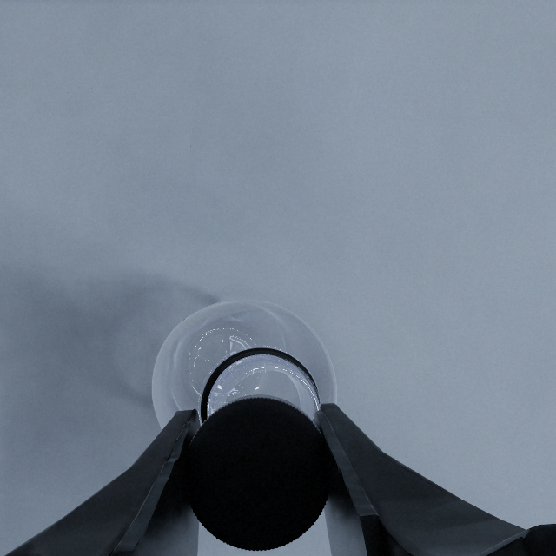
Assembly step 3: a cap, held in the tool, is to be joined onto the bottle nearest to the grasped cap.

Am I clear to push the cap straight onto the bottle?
No. Tilt the cap's back end 8 degrees right and 6 degrees toward the bottom of the picture, pivoting on its leading end. Move the cap 3 mm right and 9 mm toward the top of the picture. Then push it straight on.
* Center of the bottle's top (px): (268, 417)
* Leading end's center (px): (258, 464)
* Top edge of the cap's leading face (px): (259, 394)
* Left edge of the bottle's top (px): (214, 419)
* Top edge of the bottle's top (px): (268, 363)
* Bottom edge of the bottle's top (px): (268, 472)
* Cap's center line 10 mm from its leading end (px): (258, 470)
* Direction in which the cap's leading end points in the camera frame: [-0.02, 0.17, 0.99]
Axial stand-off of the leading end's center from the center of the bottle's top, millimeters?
Unclear when looking along the axis: about 0 to 15 mm. A look from the side would settle it.
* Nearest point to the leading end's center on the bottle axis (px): (273, 422)
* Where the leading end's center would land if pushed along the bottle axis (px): (255, 457)
